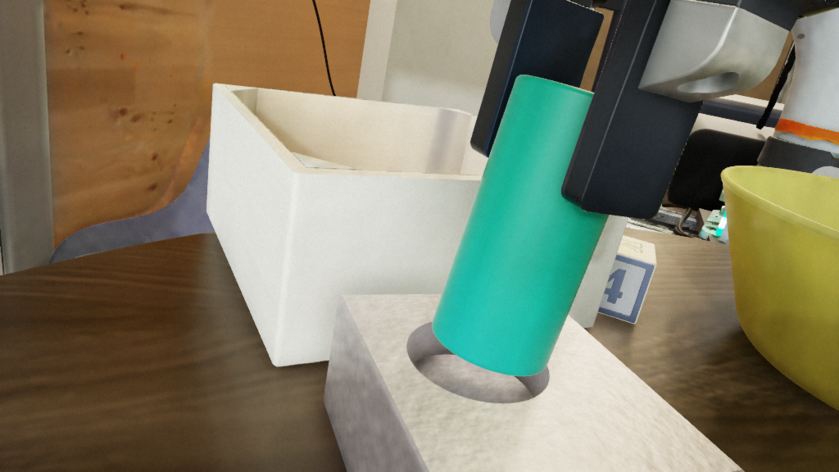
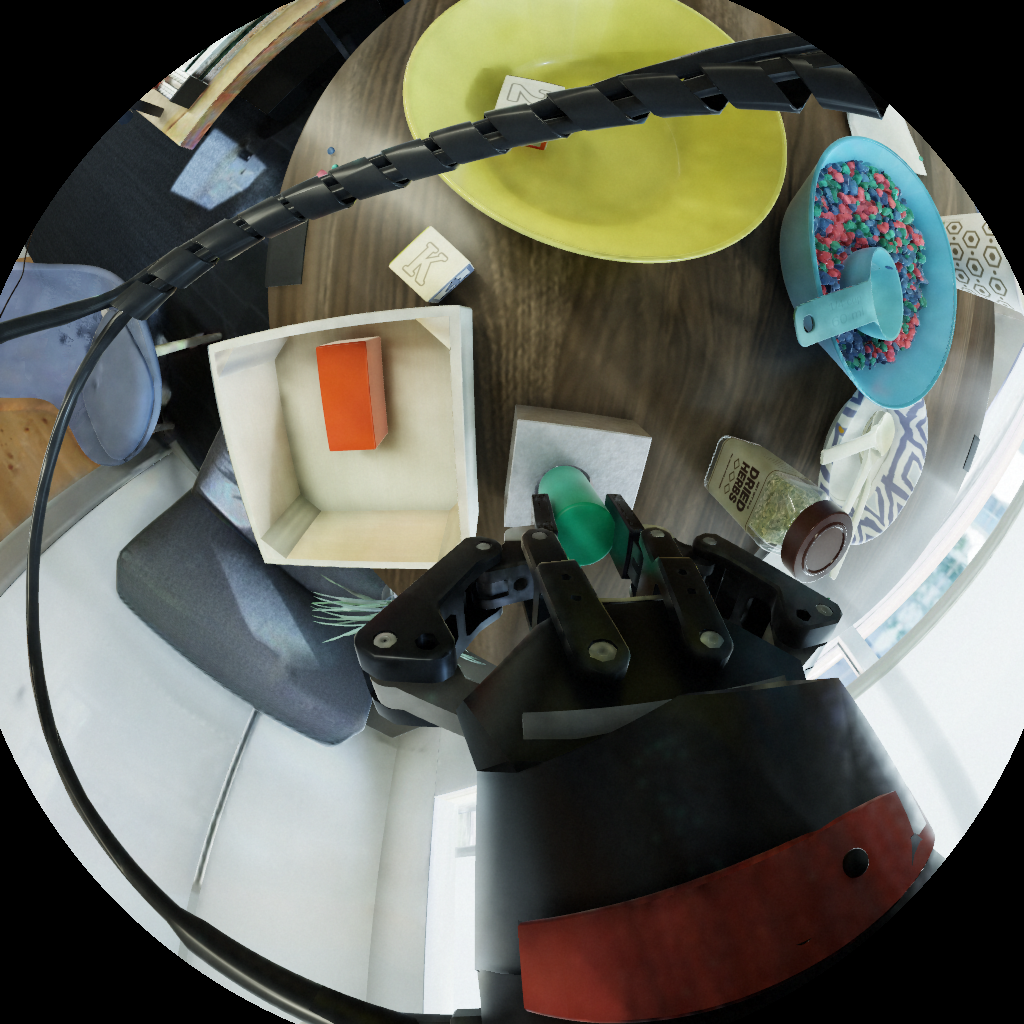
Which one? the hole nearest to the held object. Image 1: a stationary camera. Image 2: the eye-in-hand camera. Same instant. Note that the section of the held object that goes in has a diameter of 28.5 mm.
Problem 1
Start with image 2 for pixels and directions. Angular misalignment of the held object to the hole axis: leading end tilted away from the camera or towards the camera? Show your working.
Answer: If it were straight, the held object would be seen about 28° from end-on
It's seen about 19° from end-on
Its back end leans 28 - 19 = 9° towards the camera, so its leading end points away from the camera
Answer: Away
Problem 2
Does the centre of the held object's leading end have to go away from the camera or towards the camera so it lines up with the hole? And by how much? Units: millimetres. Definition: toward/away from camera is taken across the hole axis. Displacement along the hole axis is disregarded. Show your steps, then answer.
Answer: Image 2: leading end at (563, 490), hole at (564, 492)
Image 1: leading end at (488, 344), hole at (477, 356)
Let g be the gap along the axis, d the offset away from image 2's camera, and s the offset to the right in image 2
s ≈ 0.2 mm
In image 2 it looks -1.4 mm out along the axis: 0.47 g + 0.88 d = -1.4
In image 1 it looks 3.3 mm out along the axis: 0.86 g - 0.44 d - 0.25 s = 3.3
Solving: g = 2.4 mm, d = -2.9 mm
Answer: Away, 2.9 mm
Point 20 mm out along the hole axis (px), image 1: (497, 280)
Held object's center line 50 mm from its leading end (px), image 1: (563, 140)
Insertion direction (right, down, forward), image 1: [-0.18, 0.92, 0.35]
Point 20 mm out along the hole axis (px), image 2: (569, 510)
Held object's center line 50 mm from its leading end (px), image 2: (577, 525)
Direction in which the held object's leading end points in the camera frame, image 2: [0.01, -0.36, 0.93]
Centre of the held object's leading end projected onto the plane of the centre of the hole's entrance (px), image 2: (563, 488)
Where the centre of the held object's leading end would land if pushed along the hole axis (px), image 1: (485, 353)
